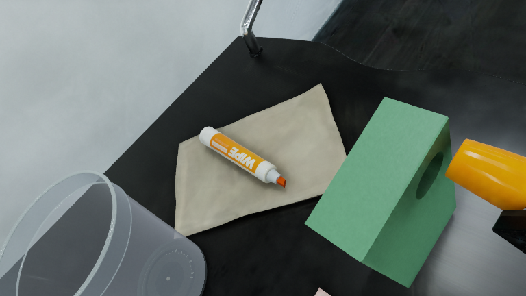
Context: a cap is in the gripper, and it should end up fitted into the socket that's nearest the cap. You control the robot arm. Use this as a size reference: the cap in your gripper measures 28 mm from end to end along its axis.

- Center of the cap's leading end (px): [454, 157]
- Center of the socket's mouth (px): [430, 175]
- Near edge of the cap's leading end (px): [453, 156]
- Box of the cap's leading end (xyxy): [443, 137, 466, 176]
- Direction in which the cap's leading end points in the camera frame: [-0.74, -0.44, 0.50]
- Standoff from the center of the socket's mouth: 6.5 mm
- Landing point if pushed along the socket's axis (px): [436, 150]
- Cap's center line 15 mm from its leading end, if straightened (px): [503, 175]

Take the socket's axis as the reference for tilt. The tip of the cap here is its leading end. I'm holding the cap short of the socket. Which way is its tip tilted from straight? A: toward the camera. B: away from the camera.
A

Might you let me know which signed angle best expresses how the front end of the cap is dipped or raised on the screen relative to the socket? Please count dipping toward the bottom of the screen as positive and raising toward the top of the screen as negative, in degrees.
-3°

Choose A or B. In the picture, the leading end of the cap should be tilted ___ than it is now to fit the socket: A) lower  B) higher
A

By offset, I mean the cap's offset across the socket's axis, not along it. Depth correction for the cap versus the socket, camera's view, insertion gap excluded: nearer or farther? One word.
farther
